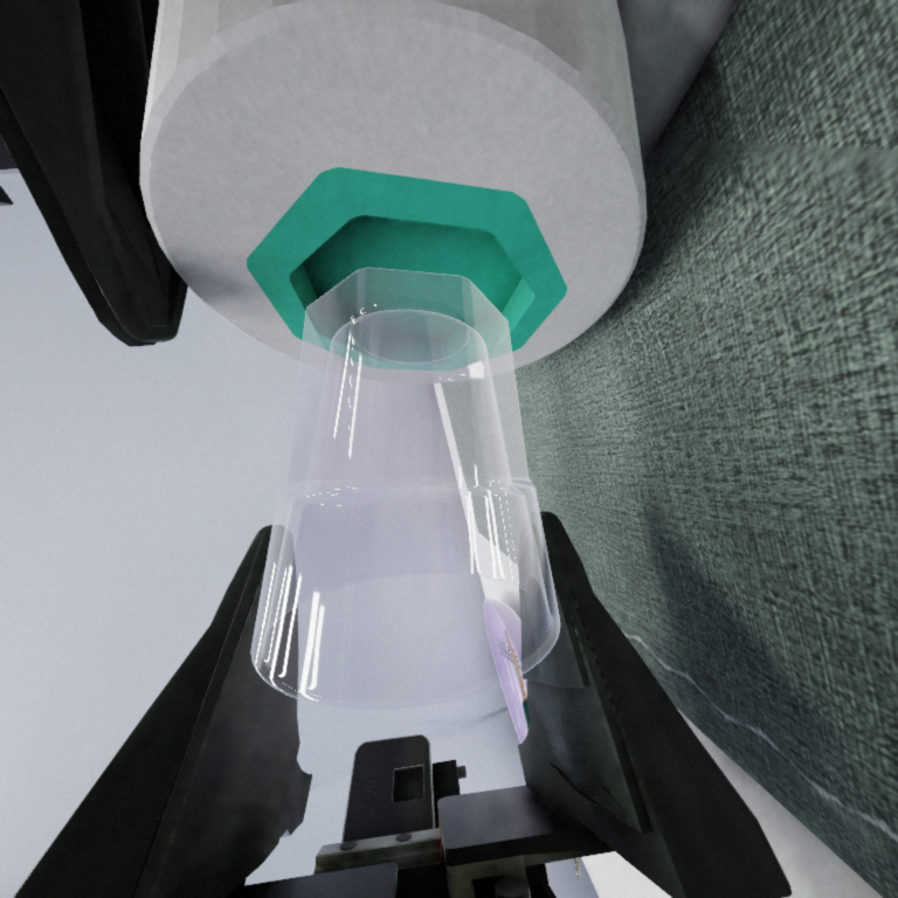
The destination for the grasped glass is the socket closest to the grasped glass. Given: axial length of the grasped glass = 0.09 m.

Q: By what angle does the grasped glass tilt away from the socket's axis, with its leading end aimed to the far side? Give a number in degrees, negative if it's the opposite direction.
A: 1
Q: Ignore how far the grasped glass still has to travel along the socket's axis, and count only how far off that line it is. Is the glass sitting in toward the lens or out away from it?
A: out
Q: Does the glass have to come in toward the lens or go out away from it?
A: in
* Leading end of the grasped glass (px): (411, 336)
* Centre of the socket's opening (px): (417, 317)
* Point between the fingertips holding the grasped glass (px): (416, 536)
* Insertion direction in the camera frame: [-0.03, -0.99, 0.13]
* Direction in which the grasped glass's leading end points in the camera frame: [-0.03, -0.99, 0.14]
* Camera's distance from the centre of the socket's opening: 10.4 cm
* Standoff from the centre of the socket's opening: 2.3 mm
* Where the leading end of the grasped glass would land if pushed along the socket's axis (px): (411, 330)
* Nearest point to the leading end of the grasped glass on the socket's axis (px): (417, 323)
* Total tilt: 1 degree
